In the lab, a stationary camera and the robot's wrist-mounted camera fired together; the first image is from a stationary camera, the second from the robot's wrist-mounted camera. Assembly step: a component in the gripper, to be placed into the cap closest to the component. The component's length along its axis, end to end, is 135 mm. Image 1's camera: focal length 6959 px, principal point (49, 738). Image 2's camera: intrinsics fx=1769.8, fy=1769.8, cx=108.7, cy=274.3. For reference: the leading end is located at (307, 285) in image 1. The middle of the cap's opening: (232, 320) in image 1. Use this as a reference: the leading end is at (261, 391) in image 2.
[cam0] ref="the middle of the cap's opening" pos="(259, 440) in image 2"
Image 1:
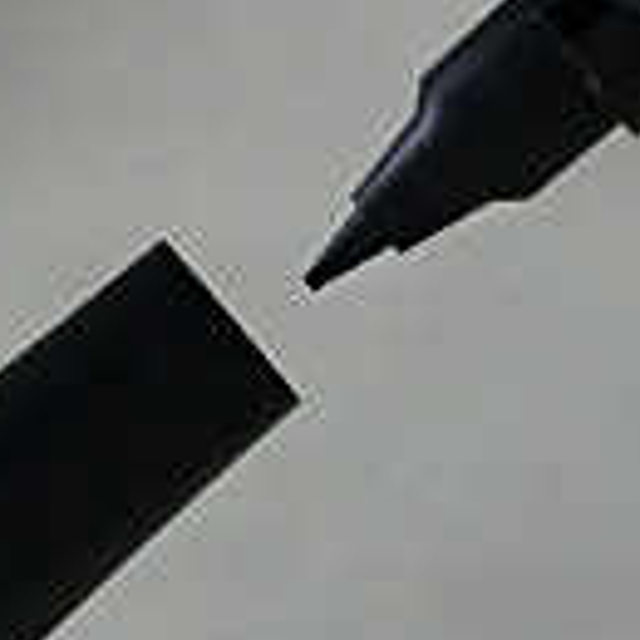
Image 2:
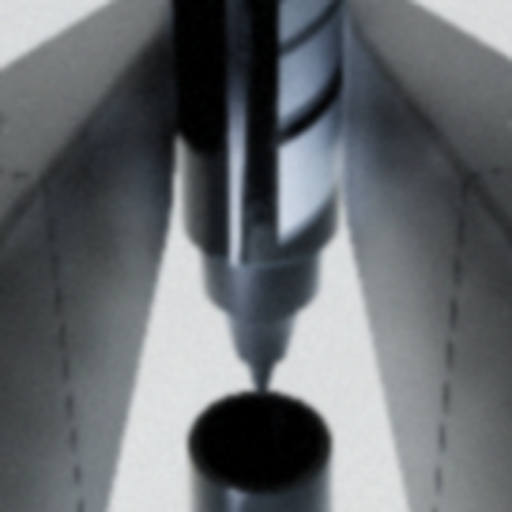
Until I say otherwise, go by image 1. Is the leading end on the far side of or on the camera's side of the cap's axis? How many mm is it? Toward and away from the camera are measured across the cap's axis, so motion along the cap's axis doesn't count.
Far side, 0.5 mm
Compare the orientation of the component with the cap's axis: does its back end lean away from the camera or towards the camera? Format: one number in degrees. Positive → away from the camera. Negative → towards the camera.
-0.9
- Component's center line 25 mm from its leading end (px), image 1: (587, 40)
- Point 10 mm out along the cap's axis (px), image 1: (345, 223)
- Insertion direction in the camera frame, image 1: [-0.76, 0.65, 0.04]
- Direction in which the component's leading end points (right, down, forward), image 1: [-0.75, 0.66, 0.06]
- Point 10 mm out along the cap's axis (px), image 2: (258, 368)
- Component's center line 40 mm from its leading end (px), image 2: (260, 60)
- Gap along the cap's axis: 5.4 mm
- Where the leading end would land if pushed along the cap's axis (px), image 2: (262, 429)
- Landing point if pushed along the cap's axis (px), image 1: (247, 337)
